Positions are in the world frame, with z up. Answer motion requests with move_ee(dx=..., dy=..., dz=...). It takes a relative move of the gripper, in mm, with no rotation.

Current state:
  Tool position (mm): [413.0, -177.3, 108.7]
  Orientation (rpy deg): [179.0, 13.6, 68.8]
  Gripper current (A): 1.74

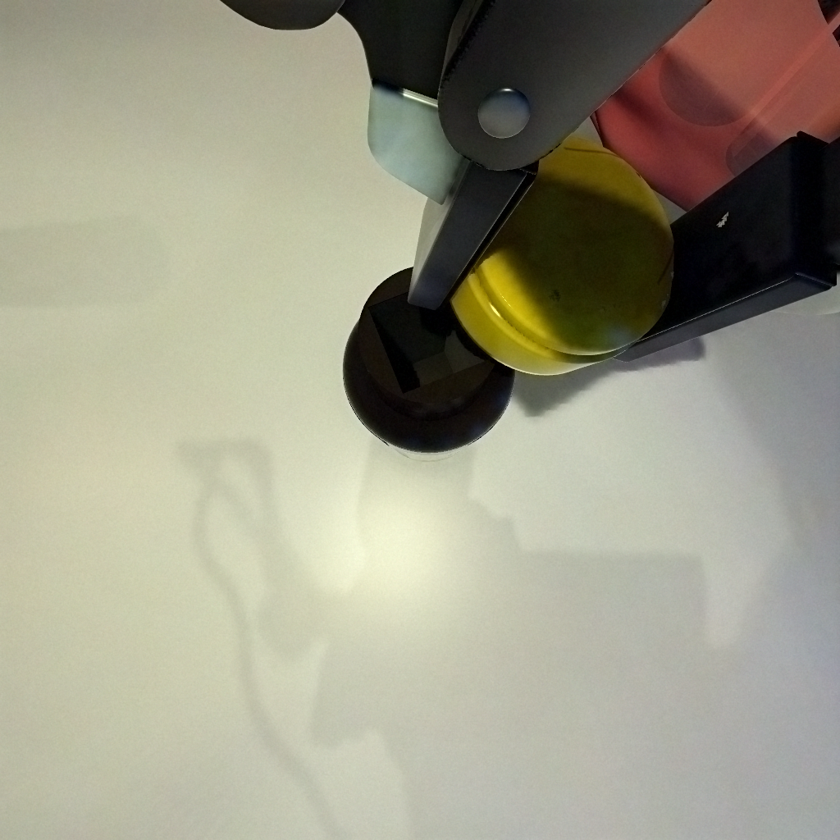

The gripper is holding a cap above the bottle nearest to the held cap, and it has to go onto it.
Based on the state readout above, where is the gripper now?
[413.0, -177.3, 108.7]
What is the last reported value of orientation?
[179.0, 13.6, 68.8]
